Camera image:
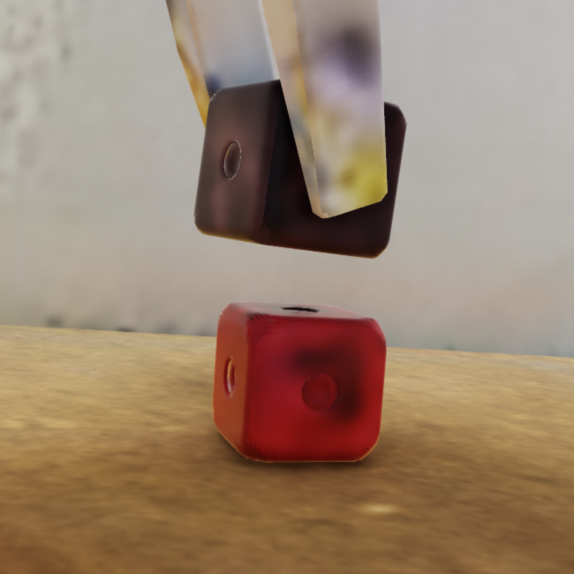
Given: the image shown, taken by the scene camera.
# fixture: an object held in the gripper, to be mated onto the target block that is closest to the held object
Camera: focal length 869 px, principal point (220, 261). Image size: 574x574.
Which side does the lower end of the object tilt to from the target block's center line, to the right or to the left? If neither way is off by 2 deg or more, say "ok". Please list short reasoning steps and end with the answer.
Lower end at (285, 246)
20 mm back along its center line: (297, 162)
If it were straight, that would be at (291, 161)
The difference has a component of 5.8 px to the right
At about 4.26 px/mm, that's 5.8 / 4.26 = 1.4 mm
Its tail end leans asin(1.4 / 20) = 4° that way, so its lower end points to the left
Answer: left
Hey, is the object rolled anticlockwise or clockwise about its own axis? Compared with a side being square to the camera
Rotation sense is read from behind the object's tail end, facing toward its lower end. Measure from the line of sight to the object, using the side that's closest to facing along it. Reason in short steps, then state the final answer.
Across its lower end, its midline runs from (221, 238) to (345, 254)
Square to the camera, that would run from (213, 236) to (358, 256)
So it's rolled about 32° anticlockwise
Answer: anticlockwise
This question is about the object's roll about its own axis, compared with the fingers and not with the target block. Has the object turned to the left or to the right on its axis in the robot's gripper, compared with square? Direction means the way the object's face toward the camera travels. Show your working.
Across its lower end, its midline runs from (221, 238) to (345, 254)
Square in the fingers, that would run from (219, 237) to (347, 254)
So it's rolled about 3° to the right
Answer: right
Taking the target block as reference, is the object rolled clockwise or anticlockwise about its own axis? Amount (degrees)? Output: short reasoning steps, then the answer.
Across its lower end, its midline runs from (221, 238) to (345, 254)
Matched to the target block, that would run from (215, 237) to (352, 255)
So it's rolled about 12° anticlockwise
Answer: anticlockwise, 12 deg
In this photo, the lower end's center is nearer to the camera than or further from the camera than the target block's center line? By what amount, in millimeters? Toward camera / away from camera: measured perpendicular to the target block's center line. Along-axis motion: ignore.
Can't tell exactly from this view: somewhere between 6.0 mm nearer and 5.0 mm further. I'd look again from closer, or from another side.
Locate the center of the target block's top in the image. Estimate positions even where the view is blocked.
(300, 309)
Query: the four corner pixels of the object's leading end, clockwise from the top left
(189, 232), (307, 248), (389, 261), (258, 244)
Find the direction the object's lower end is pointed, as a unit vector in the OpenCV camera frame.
[-0.14, 0.99, 0.04]
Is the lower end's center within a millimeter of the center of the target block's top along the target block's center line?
no
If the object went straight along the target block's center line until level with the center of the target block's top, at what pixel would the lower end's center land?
(281, 309)
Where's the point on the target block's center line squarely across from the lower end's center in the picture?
(304, 247)
